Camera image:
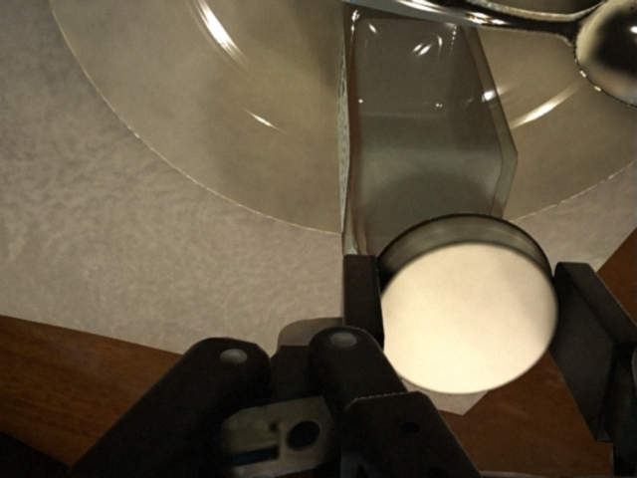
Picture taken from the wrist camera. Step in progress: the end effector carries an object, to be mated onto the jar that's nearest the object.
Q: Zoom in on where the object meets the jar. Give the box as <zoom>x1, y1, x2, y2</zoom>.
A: <zoom>267, 108, 637, 478</zoom>
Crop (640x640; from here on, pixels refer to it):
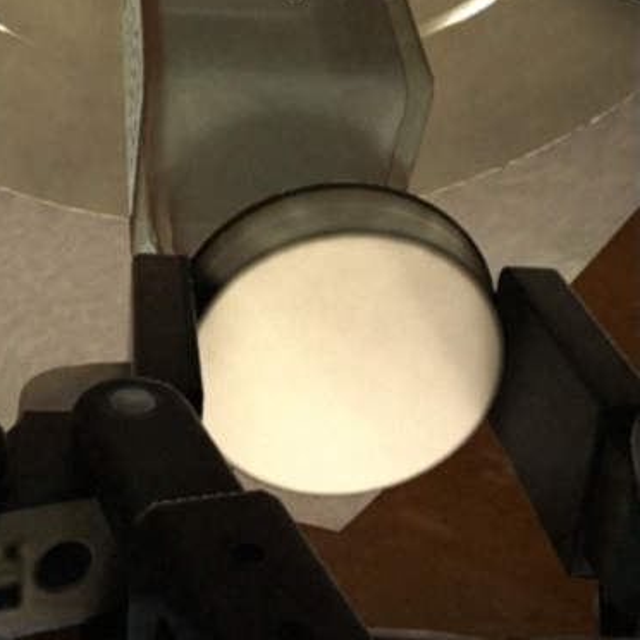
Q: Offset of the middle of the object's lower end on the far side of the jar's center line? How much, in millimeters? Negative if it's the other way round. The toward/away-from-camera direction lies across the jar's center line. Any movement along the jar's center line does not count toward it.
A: -0.1
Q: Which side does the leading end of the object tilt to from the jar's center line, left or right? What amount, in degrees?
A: 3° left
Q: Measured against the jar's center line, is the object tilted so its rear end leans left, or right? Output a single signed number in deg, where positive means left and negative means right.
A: -3
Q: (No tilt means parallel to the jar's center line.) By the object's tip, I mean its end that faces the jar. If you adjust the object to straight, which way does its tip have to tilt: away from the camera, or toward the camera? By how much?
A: Toward the camera, 14 degrees
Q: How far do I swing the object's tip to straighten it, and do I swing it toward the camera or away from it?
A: 14°, toward the camera
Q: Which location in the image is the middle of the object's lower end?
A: (329, 324)
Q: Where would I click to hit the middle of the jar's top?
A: (291, 289)
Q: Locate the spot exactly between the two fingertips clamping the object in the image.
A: (331, 319)
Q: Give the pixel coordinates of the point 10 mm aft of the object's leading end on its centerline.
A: (341, 366)
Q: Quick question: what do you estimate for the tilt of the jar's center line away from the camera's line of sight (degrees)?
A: 46
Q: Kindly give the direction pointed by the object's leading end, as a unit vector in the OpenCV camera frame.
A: [0.01, -0.47, 0.88]
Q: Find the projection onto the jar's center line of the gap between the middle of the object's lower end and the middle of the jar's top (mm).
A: 7.5
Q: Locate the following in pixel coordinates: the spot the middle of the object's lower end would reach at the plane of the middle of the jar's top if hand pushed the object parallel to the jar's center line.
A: (322, 284)
